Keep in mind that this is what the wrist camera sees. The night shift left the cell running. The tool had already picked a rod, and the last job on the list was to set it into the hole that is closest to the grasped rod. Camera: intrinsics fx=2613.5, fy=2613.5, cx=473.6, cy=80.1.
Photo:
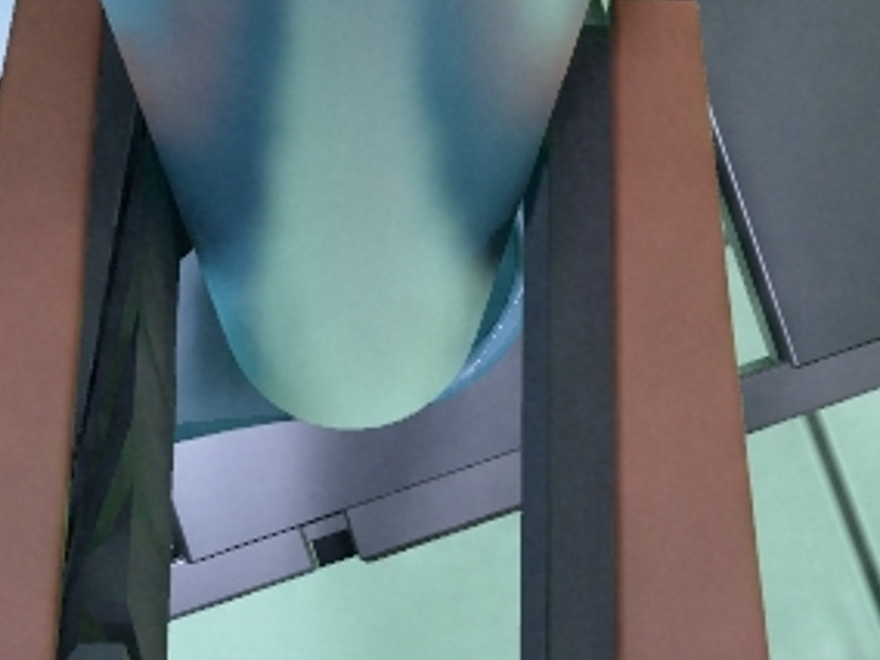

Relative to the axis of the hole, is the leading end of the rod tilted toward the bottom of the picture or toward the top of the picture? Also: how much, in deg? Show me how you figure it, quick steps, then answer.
Leading end at [351, 304]
50 mm back along its center line: [349, 114]
If it were straight, that would be at [350, 353]
The difference has a component of 237.9 px toward the top of the picture
At about 20.11 px/mm, that's 237.9 / 20.11 = 11.8 mm
Its rear end leans asin(11.8 / 50) = 14° that way, so its leading end points toward the bottom of the picture
Answer: Down, 14°
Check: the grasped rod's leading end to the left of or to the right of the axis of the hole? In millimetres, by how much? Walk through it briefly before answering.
Leading end at [351, 304], hole at [380, 249]
Gap along the axis ≈ 6.2 mm
Pushed straight in, it lands at [351, 299]
Its miss has a component of 28.1 px to the left
Scale that way ≈ 14.1 px/mm
Offset = 28.1 / 14.1 = 2.0 mm
Answer: Left, 2.0 mm
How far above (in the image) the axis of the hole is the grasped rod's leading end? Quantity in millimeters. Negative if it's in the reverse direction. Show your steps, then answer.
Leading end at [351, 304], hole at [380, 249]
Gap along the axis ≈ 6.2 mm
Pushed straight in, it lands at [351, 299]
Its miss has a component of 50.2 px toward the bottom of the picture
Scale that way ≈ 14.12 px/mm
Offset = 50.2 / 14.12 = 3.6 mm
Answer: -3.6
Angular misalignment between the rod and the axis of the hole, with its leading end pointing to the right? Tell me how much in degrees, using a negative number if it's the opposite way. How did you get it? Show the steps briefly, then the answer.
Leading end at [351, 304]
50 mm back along its center line: [349, 114]
If it were straight, that would be at [350, 353]
The difference has a component of 1.4 px to the left
At about 20.1 px/mm, that's 1.4 / 20.1 = 0.1 mm
Its rear end leans asin(0.1 / 50) = 0° that way
Answer: 0
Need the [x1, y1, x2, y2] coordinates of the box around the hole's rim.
[243, 113, 515, 386]
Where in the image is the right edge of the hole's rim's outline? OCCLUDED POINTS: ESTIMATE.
[517, 249]
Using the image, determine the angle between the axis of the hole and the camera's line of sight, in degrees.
2°
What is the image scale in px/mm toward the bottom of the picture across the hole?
14.1
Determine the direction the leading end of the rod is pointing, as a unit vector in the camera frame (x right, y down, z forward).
[-0.04, 0.27, 0.96]
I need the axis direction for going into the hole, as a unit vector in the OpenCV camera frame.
[-0.05, 0.04, 1.00]
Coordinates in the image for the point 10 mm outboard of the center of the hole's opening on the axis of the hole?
[381, 253]
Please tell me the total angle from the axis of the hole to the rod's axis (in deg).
14°
